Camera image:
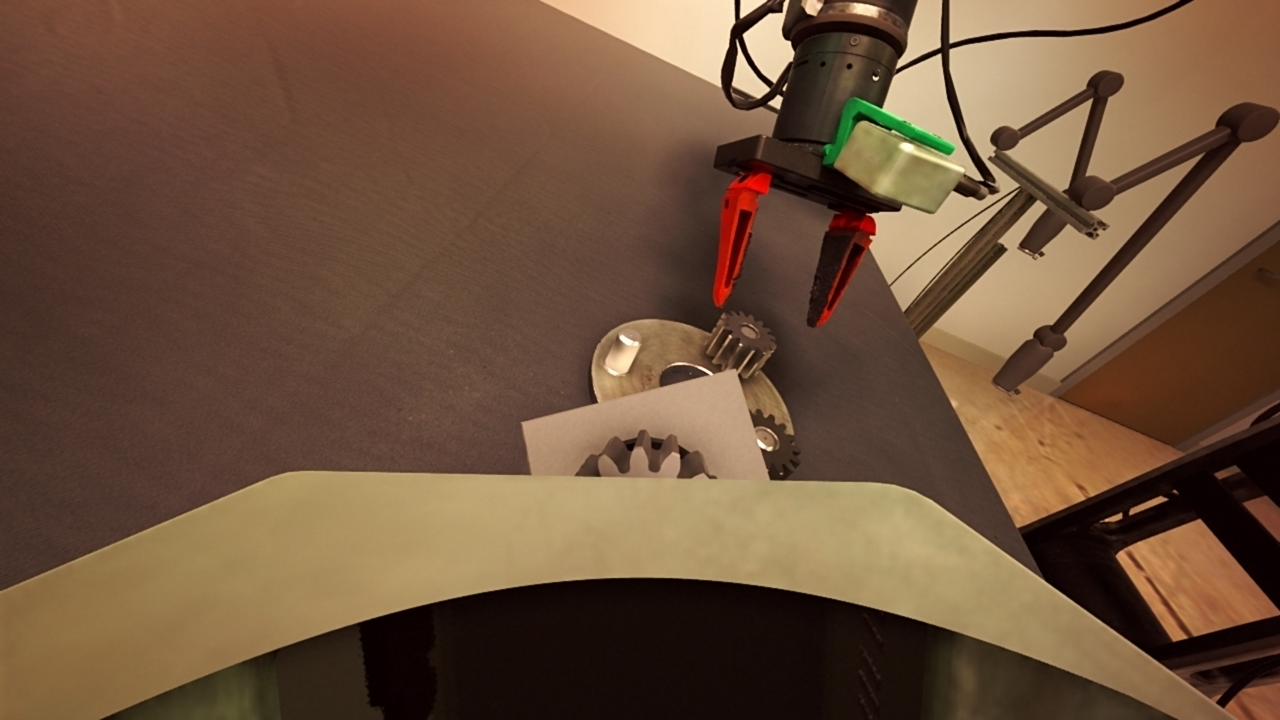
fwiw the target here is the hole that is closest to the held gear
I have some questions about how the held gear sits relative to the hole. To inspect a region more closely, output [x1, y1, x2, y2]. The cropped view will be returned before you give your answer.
[470, 330, 830, 690]
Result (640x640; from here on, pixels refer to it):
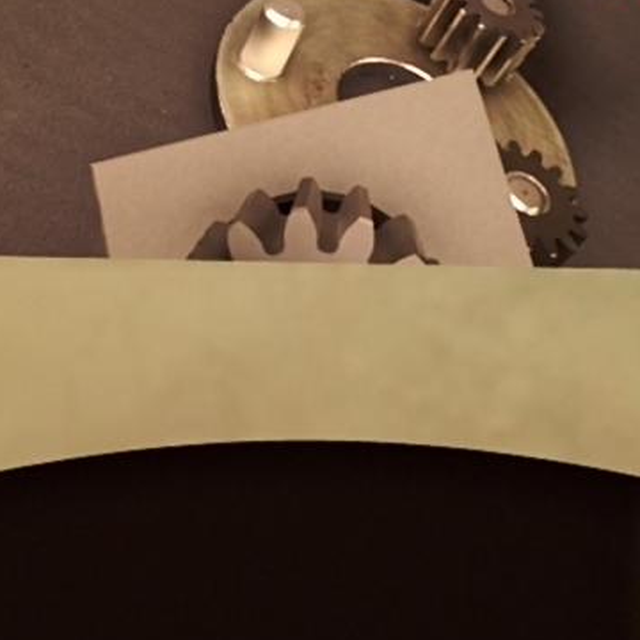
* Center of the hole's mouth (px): (312, 323)
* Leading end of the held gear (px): (313, 309)
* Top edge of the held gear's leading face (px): (312, 176)
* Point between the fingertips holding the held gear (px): (313, 316)
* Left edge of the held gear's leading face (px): (181, 308)
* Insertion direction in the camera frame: [0.03, 0.25, 0.97]
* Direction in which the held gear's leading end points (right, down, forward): [0.05, -0.02, 1.00]
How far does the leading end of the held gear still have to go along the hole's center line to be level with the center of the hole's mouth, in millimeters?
Hard to tell from nearly end-on: probably 1 to 17 mm. A look from the side would settle it.
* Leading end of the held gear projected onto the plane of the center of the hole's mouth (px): (314, 307)
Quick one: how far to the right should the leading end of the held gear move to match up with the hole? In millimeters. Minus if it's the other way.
0
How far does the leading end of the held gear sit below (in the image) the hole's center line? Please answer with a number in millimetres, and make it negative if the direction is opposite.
-3
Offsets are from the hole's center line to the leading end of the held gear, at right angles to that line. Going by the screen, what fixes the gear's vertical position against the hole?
Bring it lower
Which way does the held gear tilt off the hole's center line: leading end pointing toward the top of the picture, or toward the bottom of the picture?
Up
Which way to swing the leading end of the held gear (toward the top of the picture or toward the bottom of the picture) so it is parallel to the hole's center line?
Down
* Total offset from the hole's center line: 3 mm
